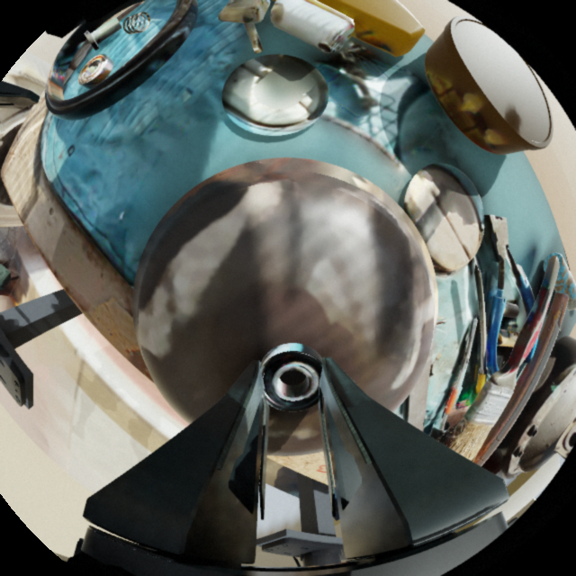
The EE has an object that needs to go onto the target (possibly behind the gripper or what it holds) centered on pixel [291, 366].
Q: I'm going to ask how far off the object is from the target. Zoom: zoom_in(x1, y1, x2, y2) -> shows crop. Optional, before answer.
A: zoom_in(140, 170, 470, 500)
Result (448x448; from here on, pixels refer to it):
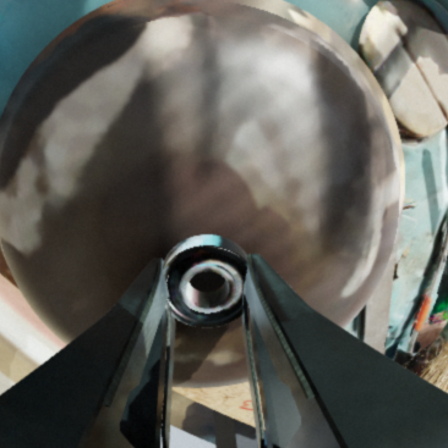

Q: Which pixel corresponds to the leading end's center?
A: (206, 275)

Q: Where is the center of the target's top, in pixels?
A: (205, 265)

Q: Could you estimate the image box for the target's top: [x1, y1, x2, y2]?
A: [87, 146, 320, 349]

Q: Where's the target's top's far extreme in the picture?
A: (212, 350)

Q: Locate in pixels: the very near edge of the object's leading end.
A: (203, 233)

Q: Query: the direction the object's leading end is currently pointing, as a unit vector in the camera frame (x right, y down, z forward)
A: [-0.01, -0.14, 0.99]

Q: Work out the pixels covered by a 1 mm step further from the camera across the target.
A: 2.7

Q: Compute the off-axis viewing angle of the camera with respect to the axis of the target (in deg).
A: 31°

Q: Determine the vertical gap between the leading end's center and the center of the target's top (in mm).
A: 3.6 mm

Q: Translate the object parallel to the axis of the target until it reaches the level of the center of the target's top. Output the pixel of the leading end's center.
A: (206, 269)

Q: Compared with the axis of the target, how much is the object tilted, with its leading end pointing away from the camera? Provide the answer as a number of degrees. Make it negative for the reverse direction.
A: 5

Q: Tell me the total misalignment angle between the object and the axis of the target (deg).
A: 5°
